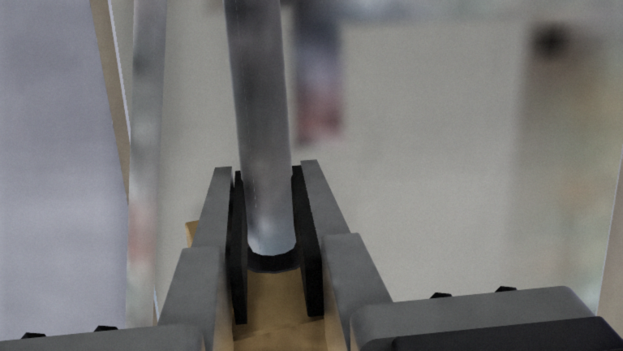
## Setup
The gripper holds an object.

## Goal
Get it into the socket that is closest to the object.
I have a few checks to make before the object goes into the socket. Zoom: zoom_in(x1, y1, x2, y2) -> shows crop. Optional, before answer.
zoom_in(120, 10, 410, 300)
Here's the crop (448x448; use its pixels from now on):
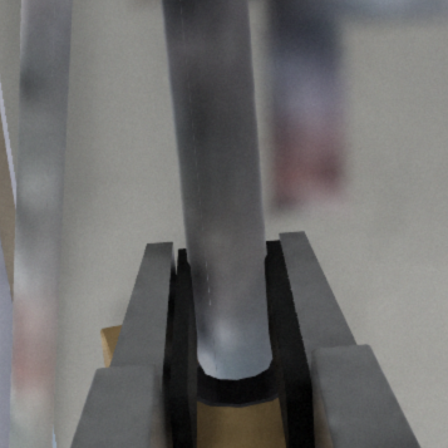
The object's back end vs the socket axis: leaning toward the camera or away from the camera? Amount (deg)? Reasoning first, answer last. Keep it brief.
Leading end at (236, 365)
50 mm back along its center line: (208, 43)
If it were straight, that would be at (210, 43)
The difference has a component of 0.0 px toward the camera
At about 0.83 px/mm, that's 0.0 / 0.83 = 0.0 mm
Its back end leans asin(0.0 / 50) = 0° that way
Final answer: 0 deg
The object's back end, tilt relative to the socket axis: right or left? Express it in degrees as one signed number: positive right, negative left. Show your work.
Leading end at (236, 365)
50 mm back along its center line: (208, 43)
If it were straight, that would be at (210, 43)
The difference has a component of 2.4 px left
At about 7.22 px/mm, that's 2.4 / 7.22 = 0.3 mm
Its back end leans asin(0.3 / 50) = 0° that way
Final answer: 0
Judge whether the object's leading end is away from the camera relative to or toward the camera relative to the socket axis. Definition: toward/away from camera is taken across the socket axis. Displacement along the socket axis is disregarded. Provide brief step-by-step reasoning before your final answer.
Leading end at (236, 365), socket at (240, 377)
Gap along the axis ≈ 0.2 mm
Pushed straight in, it lands at (237, 366)
Its miss has a component of 11.0 px away from the camera
Scale that way ≈ 2.95 px/mm
Offset = 11.0 / 2.95 = 3.7 mm
Final answer: Away
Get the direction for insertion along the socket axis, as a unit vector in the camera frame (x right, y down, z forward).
[0.05, 0.94, 0.34]
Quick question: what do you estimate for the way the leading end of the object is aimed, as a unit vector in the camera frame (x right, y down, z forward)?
[0.06, 0.94, 0.34]
